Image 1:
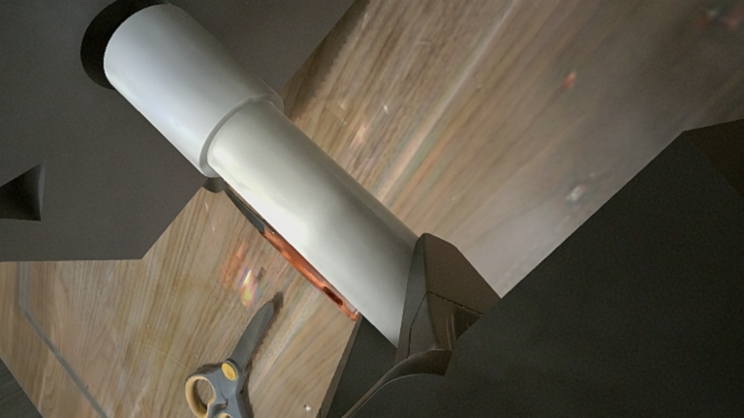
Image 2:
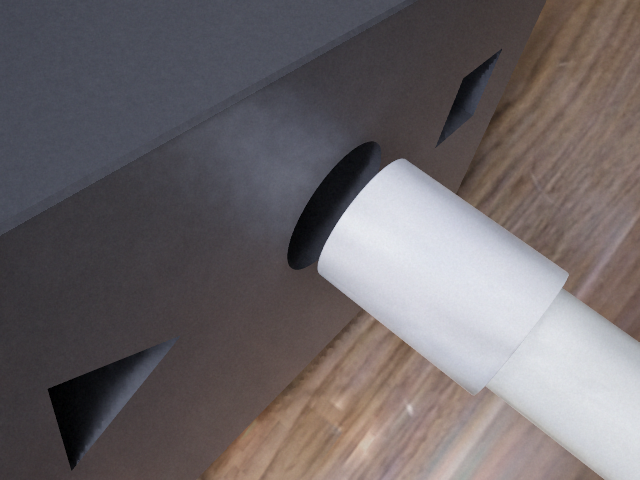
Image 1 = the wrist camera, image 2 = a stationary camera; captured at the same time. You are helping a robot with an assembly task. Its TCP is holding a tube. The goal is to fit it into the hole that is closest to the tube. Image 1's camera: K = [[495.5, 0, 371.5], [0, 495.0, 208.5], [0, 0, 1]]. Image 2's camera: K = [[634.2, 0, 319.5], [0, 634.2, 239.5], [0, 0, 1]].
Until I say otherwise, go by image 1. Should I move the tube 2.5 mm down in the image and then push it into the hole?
No. Tilt the tube's rear end 4° towards the camera, pivoting on its leading end. Then make that move, and guide it straight in.
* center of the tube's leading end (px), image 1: (152, 50)
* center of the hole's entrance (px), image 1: (135, 45)
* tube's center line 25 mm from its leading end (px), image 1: (202, 98)
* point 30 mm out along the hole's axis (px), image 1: (192, 100)
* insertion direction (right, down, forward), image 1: [-0.71, -0.66, 0.25]
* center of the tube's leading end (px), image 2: (362, 217)
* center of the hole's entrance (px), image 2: (336, 207)
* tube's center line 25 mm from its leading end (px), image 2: (449, 281)
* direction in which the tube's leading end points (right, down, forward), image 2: [-0.76, -0.59, 0.26]
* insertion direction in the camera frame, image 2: [-0.78, -0.55, 0.31]
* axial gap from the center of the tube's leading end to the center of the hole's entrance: 6.2 mm
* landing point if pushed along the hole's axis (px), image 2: (342, 203)
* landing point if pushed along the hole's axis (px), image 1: (140, 39)
